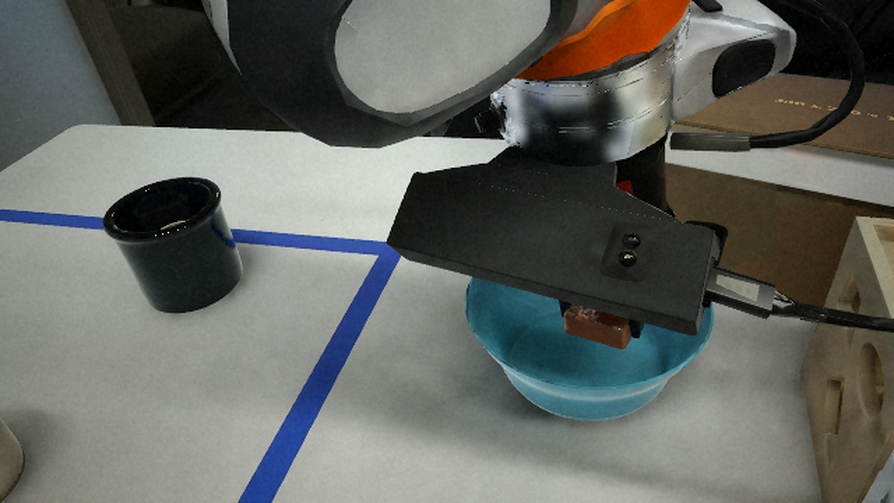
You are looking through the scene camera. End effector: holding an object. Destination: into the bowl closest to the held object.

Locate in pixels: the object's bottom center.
[605, 320]
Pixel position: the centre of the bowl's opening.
[585, 297]
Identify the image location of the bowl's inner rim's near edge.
[577, 387]
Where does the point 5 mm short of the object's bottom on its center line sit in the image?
[605, 315]
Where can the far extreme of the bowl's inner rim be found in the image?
[590, 229]
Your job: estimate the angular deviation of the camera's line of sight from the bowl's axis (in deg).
49
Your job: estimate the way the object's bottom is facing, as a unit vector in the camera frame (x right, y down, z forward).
[0.11, 0.79, 0.60]
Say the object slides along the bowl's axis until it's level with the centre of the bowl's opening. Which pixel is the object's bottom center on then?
[605, 324]
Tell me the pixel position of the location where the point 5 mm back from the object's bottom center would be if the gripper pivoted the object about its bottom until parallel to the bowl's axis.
[606, 315]
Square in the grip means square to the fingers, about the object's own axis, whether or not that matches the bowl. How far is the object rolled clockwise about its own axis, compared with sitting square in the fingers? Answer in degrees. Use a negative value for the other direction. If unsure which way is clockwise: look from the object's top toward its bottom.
+1
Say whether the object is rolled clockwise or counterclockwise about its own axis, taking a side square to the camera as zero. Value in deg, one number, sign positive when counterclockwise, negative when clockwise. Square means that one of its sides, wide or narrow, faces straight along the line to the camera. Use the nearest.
-18
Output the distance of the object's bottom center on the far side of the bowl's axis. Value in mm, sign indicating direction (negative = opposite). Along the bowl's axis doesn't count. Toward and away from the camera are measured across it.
-26.5
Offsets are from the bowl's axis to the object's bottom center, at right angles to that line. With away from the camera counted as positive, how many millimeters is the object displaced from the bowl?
-26.5 mm
